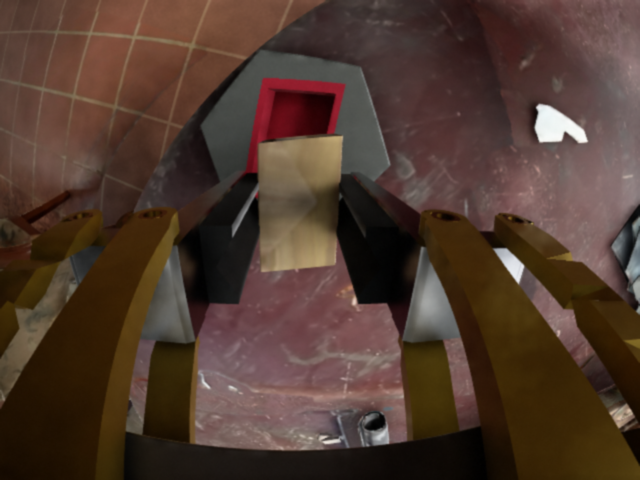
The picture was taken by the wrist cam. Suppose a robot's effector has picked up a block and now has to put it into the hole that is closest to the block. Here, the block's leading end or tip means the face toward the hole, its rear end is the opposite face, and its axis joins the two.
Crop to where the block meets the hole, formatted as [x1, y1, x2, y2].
[140, 0, 490, 350]
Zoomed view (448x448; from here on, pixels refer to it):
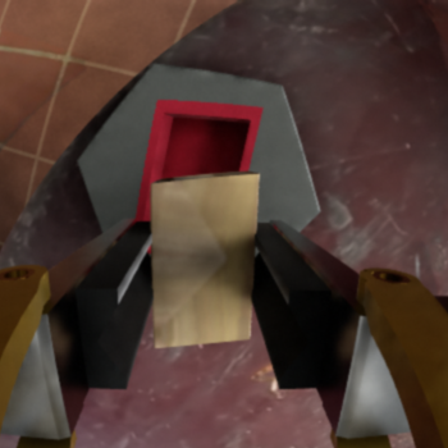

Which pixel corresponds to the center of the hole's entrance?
x=192, y=181

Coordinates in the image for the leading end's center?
x=202, y=244

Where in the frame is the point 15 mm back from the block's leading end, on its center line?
x=202, y=254

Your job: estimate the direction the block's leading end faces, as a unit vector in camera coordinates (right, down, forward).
[-0.07, -0.36, 0.93]

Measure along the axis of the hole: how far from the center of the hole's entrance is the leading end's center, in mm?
Unclear when looking along the axis: probably 11 to 29 mm. A side view would help.

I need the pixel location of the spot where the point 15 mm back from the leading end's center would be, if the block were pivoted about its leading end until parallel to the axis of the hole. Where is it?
x=194, y=254

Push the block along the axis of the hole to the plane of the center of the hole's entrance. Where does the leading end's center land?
x=213, y=231

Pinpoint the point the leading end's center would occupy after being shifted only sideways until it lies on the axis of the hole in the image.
x=177, y=185

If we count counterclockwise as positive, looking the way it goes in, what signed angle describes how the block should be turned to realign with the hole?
-10°

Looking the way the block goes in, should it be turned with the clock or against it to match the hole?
With it

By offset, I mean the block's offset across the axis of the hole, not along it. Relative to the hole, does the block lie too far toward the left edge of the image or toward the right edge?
It lies too far toward the right edge.

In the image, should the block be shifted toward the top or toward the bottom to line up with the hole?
Toward the top

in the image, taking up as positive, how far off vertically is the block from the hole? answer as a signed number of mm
-21 mm

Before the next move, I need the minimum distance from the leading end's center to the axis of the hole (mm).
23
